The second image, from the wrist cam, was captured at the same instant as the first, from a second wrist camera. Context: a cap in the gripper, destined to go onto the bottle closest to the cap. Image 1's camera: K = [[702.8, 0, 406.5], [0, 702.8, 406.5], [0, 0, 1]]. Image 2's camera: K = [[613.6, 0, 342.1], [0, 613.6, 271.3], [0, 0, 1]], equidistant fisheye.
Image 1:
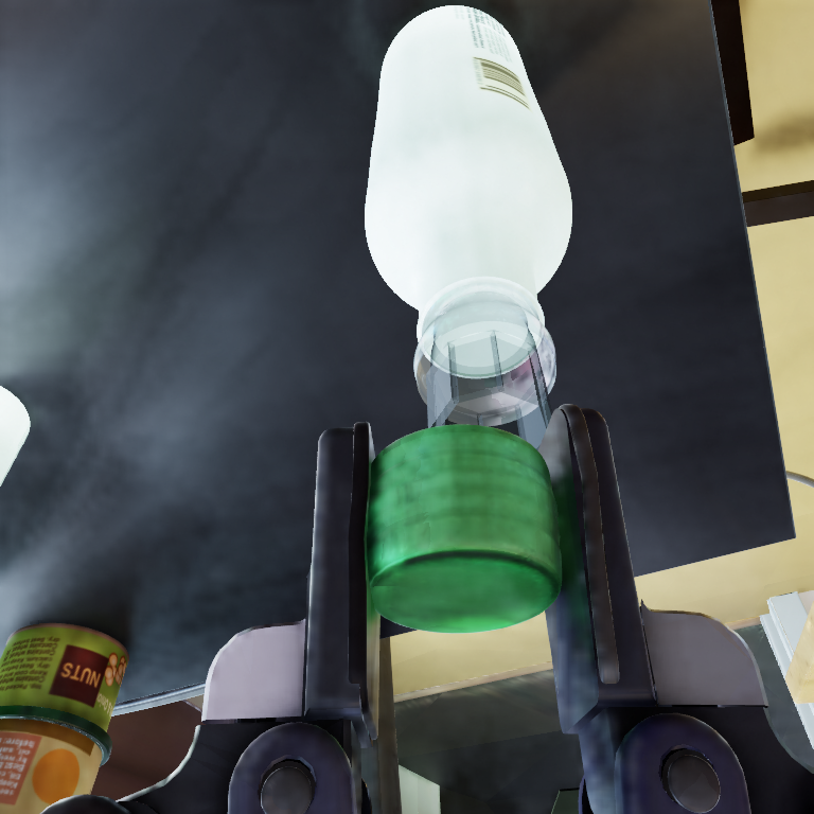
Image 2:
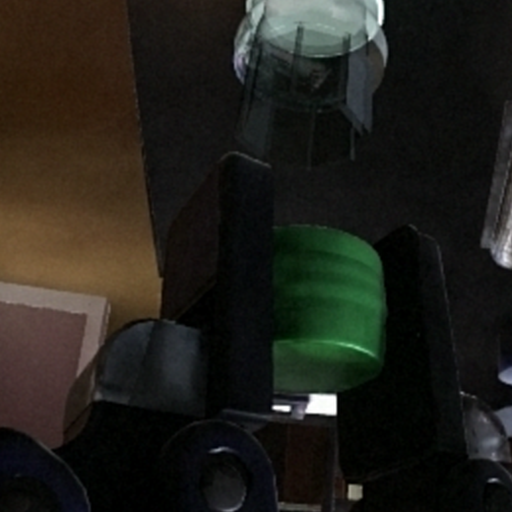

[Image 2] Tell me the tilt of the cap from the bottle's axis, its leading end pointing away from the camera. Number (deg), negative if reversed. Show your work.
Leading end at (300, 265)
10 mm back along its center line: (299, 324)
If it were straight, that would be at (295, 326)
The difference has a component of 1.9 px closer to the camera
At about 1.99 px/mm, that's 1.9 / 1.99 = 1.0 mm
Its tail end leans asin(1.0 / 10) = 6° that way, so its leading end points farther from the camera
Answer: 6

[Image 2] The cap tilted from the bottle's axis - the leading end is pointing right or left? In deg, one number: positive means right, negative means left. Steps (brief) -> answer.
Leading end at (300, 265)
10 mm back along its center line: (299, 324)
If it were straight, that would be at (295, 326)
The difference has a component of 3.8 px right
At about 6.68 px/mm, that's 3.8 / 6.68 = 0.6 mm
Its tail end leans asin(0.6 / 10) = 3° that way, so its leading end points left
Answer: -3

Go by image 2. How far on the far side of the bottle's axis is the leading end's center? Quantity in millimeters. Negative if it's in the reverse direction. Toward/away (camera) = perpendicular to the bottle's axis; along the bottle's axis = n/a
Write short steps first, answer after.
Image 2: leading end at (300, 265), bottle at (301, 134)
Image 1: leading end at (456, 477), bottle at (492, 433)
Let g be the gap along the axis, d the offset away from image 2's camera, and s the offset to the right in image 2
s ≈ 1.9 mm
In image 2 it looks 20.2 mm out along the axis: 0.82 g + 0.57 d - 0.01 s = 20.2
In image 1 it looks 5.4 mm out along the axis: 0.72 g - 0.65 d + 0.25 s = 5.4
Solving: g = 16.9 mm, d = 11.2 mm
Answer: 11.2

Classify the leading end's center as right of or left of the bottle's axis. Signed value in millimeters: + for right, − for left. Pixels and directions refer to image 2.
1.9
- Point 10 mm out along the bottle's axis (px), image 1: (498, 480)
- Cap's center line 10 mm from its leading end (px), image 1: (459, 542)
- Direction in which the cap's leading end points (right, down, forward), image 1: [0.00, -0.77, 0.64]
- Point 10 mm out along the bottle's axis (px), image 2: (295, 190)
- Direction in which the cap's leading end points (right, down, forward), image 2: [-0.01, -0.89, 0.47]
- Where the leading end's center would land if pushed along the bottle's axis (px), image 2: (309, 173)
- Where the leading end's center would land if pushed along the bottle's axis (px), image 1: (450, 395)

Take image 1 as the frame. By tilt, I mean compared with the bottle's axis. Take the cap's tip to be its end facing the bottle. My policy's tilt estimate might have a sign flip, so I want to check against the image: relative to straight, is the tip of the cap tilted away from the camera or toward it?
The tip is tilted toward the camera.

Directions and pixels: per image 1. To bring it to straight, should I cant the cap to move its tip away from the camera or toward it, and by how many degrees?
Tip away from the camera, 6°
